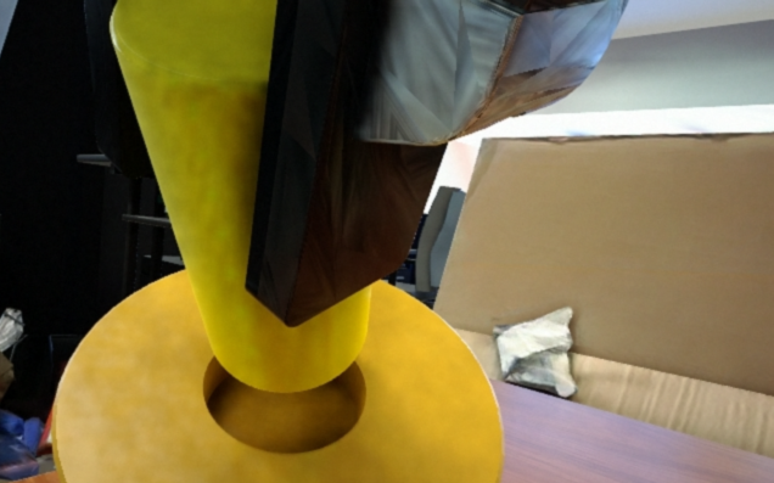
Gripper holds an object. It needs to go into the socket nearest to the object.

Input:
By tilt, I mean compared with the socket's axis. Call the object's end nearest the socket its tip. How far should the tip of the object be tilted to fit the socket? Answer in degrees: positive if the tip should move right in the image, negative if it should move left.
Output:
-6°
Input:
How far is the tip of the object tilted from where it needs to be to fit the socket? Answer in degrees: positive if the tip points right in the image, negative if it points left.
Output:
+6°
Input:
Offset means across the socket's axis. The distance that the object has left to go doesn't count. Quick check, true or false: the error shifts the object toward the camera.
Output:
False
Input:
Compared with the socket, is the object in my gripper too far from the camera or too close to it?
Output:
It's too far from the camera.
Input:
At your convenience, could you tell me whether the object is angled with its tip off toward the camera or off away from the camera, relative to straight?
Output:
Away
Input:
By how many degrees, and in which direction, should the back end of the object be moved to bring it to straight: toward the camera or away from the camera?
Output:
14°, away from the camera
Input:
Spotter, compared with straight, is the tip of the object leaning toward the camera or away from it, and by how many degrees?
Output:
Away from the camera, 14°
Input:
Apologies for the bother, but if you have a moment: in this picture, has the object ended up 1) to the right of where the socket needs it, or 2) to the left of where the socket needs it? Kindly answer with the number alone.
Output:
2
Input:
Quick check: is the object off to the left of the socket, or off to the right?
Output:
It's off to the left.
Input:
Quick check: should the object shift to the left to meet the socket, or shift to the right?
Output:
It should shift to the right.
